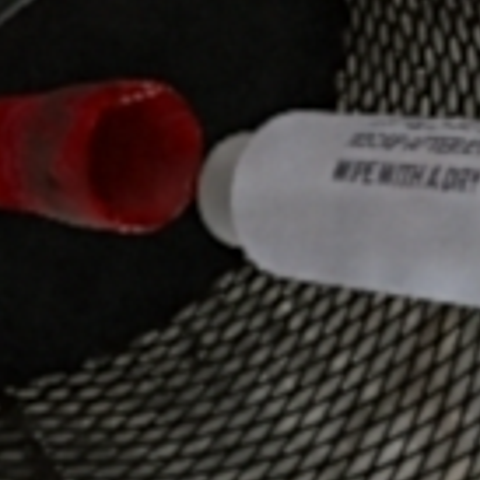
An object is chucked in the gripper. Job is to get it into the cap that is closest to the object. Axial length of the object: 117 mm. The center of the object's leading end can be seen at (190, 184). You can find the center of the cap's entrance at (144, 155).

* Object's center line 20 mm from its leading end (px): (336, 198)
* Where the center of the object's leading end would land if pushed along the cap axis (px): (141, 182)
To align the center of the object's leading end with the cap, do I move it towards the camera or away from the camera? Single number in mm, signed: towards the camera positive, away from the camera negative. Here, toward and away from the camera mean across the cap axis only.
-0.3
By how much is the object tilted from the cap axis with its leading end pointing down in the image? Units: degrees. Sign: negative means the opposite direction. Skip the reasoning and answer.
-2
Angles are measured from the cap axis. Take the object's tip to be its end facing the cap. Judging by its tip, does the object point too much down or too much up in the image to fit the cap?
up
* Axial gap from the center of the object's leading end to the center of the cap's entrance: 6.7 mm
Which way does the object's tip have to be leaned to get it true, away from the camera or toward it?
Toward
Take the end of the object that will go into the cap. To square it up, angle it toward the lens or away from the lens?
Toward the lens
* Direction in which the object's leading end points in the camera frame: [-0.76, -0.02, 0.65]
